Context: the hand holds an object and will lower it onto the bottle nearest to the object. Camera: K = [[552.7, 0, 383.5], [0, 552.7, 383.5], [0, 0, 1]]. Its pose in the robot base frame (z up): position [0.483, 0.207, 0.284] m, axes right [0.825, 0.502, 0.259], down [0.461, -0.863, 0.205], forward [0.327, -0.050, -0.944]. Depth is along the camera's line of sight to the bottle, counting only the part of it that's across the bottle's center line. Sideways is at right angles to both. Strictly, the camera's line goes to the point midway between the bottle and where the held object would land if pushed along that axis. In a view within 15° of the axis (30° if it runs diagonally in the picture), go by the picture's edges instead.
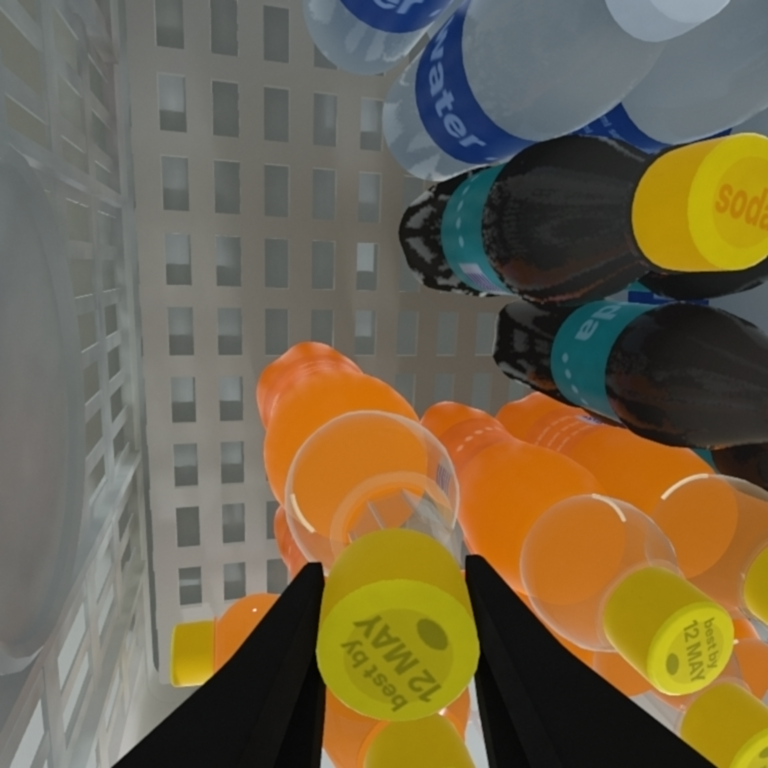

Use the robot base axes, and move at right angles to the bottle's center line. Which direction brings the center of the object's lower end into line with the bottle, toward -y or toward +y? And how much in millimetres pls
+y, 3.5 mm
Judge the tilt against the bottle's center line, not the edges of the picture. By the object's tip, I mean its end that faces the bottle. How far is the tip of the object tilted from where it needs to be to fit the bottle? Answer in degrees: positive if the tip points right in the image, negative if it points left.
+13°
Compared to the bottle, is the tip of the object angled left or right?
Right.
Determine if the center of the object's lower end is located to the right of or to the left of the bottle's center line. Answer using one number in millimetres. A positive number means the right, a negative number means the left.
-6.0
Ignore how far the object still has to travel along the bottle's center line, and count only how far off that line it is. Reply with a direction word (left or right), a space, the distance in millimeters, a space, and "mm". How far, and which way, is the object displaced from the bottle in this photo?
left 6.0 mm
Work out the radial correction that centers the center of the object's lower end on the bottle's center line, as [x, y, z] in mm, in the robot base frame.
[5.6, 3.5, 0.0]
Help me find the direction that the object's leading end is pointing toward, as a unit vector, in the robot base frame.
[0.21, 0.13, -0.97]
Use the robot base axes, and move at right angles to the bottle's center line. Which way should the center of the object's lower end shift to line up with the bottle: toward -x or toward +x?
+x
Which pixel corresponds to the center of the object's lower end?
(394, 591)
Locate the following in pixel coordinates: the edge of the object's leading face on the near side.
(364, 534)
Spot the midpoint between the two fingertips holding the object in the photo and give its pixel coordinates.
(395, 583)
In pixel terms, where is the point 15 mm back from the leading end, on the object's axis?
(397, 641)
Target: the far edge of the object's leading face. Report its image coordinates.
(423, 646)
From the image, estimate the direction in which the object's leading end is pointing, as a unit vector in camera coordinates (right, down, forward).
[-0.01, -0.22, 0.98]
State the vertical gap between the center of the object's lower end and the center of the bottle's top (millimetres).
8.4 mm
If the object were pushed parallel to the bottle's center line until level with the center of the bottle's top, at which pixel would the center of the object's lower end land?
(384, 569)
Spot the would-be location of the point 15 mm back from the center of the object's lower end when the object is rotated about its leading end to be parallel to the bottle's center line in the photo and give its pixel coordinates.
(418, 639)
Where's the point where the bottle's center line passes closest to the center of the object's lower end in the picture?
(426, 586)
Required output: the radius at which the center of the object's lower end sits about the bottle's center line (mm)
6.6 mm
